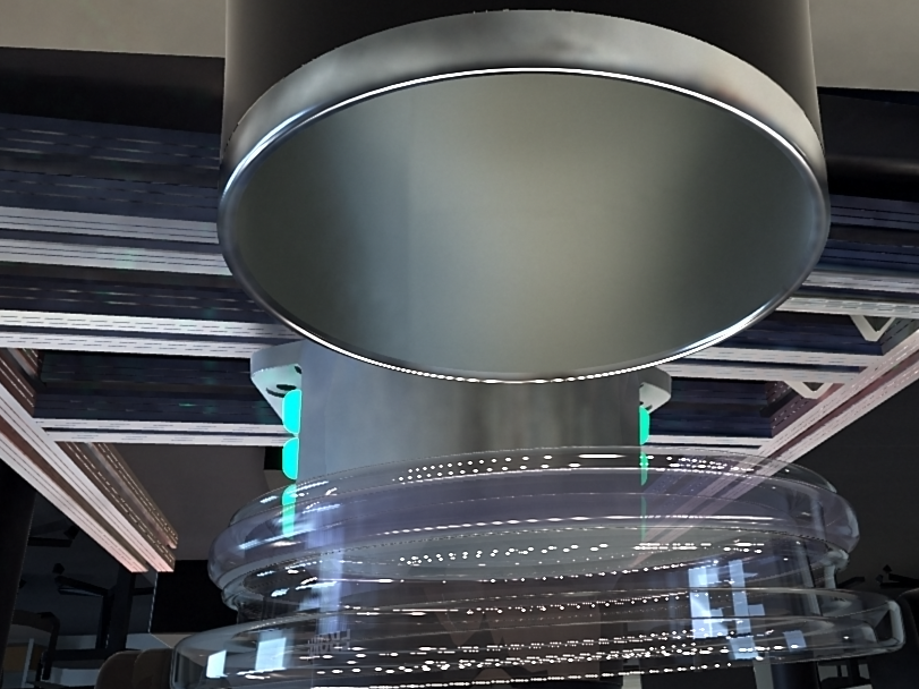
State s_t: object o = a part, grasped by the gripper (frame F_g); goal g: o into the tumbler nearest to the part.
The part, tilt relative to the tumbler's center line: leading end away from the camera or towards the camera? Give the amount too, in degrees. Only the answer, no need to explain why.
3° towards

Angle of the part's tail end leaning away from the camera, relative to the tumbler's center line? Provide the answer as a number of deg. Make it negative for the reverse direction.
3

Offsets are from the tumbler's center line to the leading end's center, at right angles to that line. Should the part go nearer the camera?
Yes

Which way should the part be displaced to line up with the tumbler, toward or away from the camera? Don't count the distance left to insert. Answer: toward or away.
toward

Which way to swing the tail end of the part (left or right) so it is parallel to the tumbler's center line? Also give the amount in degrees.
1° left

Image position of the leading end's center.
(538,521)

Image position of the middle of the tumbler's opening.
(529,271)

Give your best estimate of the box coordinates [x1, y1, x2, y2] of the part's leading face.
[228, 443, 834, 564]

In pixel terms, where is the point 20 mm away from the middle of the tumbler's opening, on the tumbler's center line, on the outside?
(534,411)

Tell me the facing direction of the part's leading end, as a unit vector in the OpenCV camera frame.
[-0.06, -0.94, 0.34]

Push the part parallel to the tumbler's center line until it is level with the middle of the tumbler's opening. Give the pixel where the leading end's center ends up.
(530,274)

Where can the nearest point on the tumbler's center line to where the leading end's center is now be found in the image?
(537,520)
